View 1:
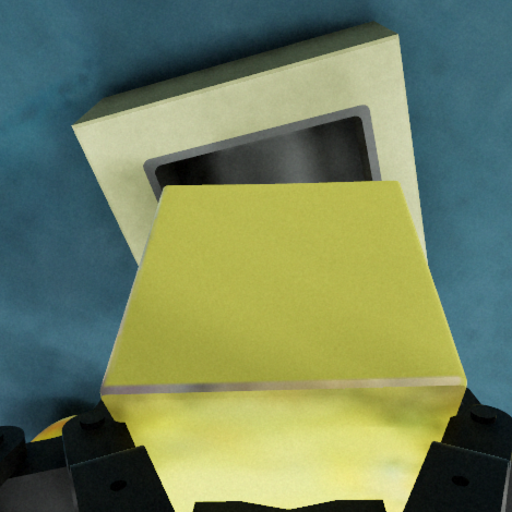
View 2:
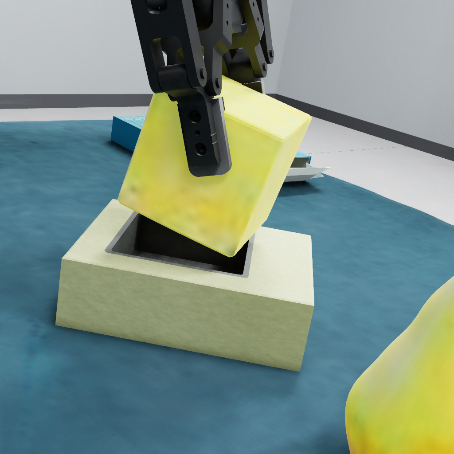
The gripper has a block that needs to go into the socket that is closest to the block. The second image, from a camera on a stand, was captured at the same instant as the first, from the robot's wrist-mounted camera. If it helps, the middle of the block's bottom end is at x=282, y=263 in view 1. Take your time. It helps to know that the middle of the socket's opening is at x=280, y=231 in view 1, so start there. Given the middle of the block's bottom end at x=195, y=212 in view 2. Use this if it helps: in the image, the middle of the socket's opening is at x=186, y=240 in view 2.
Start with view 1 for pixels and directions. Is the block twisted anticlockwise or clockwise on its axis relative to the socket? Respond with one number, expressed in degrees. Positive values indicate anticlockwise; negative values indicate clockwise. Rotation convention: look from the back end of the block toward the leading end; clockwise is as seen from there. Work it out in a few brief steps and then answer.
Across its leading end, its midline runs from x=180, y=266 to x=385, y=260
Matched to the socket, that would run from x=186, y=282 to x=385, y=244
So it's rolled about 13° clockwise
So: -13
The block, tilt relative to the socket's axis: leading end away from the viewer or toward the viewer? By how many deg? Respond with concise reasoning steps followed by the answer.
If it were straight, the block would be seen about 32° from end-on
It's seen about 44° from end-on
Its back end leans 44 - 32 = 12° away from the viewer, so its leading end points toward the viewer
So: toward, 12°
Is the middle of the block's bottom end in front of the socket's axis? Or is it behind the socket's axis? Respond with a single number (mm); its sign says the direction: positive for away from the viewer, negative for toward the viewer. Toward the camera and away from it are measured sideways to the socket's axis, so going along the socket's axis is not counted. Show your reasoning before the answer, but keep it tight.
View 1: leading end at x=282, y=263, socket at x=280, y=231
View 2: leading end at x=195, y=212, socket at x=186, y=240
Let g be the gap along the axis, d the offset away from view 1's camera, and s the offset to the right in view 1
s ≈ -0.1 mm
In view 1 it looks 11.1 mm out along the axis: 0.47 g + 0.88 d = 11.1
In view 2 it looks 16.4 mm out along the axis: 0.94 g - 0.1 d + 0.34 s = 16.4
Solving: g = 17.8 mm, d = 3.1 mm
So: 3.1
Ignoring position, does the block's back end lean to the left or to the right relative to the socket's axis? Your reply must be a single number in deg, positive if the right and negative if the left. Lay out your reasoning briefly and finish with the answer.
Leading end at x=282, y=263
50 mm back along its center line: x=285, y=391
If it were straight, that would be at x=290, y=365
The difference has a component of 6.6 px to the left
At about 3.8 px/mm, that's 6.6 / 3.8 = 1.7 mm
Its back end leans asin(1.7 / 50) = 2° that way, so its leading end points to the right
So: -2
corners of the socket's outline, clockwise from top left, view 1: x=152, y=167, x=360, y=112, x=391, y=286, x=217, y=325
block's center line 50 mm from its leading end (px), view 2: x=225, y=134
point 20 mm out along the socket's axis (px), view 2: x=191, y=208
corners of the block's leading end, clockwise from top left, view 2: x=115, y=203, x=166, y=173, x=266, y=221, x=230, y=260
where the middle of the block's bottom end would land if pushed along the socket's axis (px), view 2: x=190, y=242
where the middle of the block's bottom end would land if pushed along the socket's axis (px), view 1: x=281, y=238
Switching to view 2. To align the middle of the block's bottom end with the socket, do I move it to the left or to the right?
left
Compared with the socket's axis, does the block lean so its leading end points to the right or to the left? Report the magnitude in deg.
left, 11°
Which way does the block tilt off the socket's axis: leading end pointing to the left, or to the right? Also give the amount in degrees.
left, 11°
